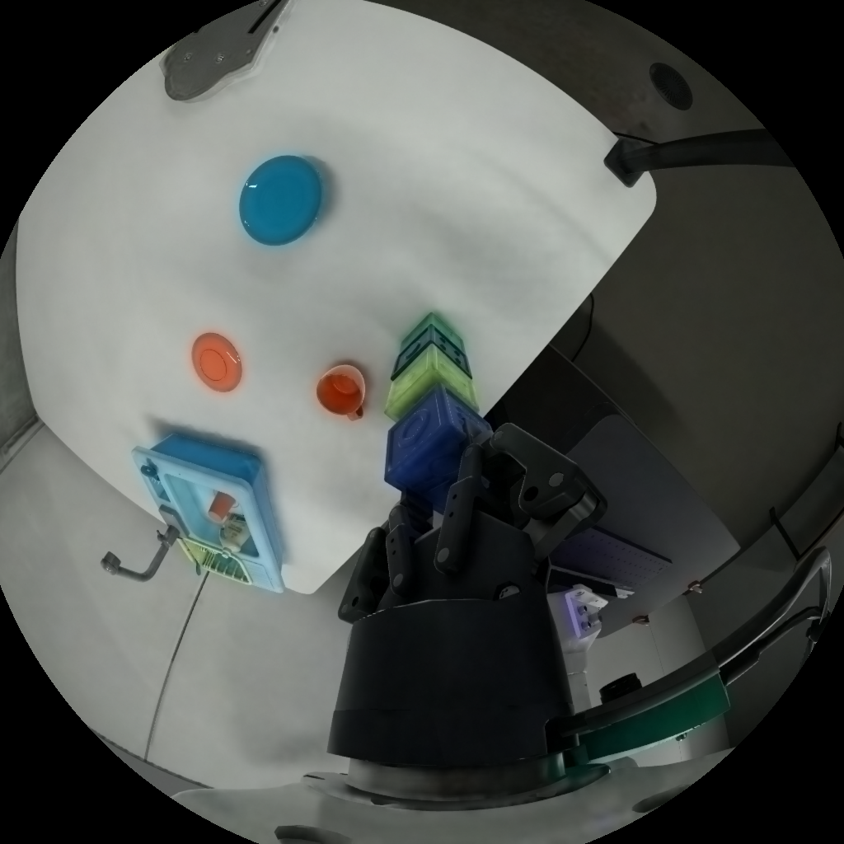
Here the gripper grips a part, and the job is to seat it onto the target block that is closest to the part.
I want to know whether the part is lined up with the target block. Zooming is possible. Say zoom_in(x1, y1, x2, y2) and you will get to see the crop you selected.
zoom_in(310, 350, 490, 530)
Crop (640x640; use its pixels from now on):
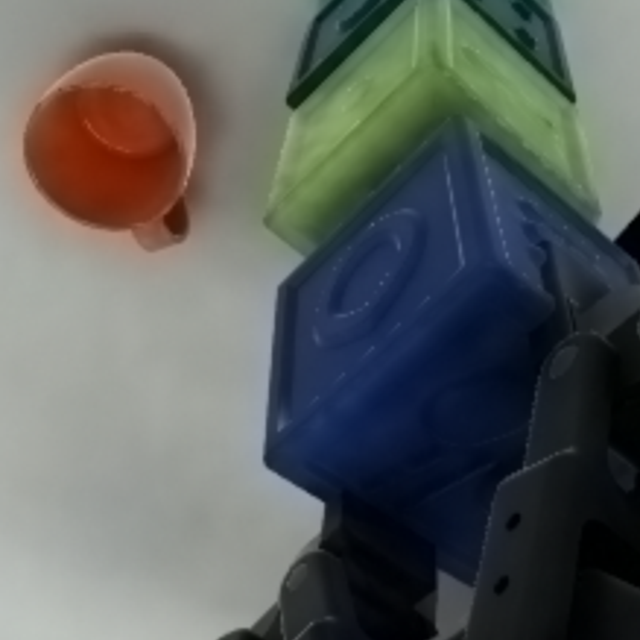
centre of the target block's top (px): (432, 223)
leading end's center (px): (459, 274)
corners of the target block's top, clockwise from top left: (259, 227), (430, 62), (607, 221), (434, 360)
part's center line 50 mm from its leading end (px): (485, 438)
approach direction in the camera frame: [0.04, -0.56, 0.83]
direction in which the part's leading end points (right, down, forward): [-0.04, -0.53, 0.84]
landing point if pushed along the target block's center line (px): (458, 229)

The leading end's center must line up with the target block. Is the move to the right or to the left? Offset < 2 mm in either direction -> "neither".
left

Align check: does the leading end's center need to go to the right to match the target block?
no

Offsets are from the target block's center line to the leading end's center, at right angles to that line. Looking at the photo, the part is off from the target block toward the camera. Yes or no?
No

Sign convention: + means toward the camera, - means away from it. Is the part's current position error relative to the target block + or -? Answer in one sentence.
The error is -.
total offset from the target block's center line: 5.8 mm
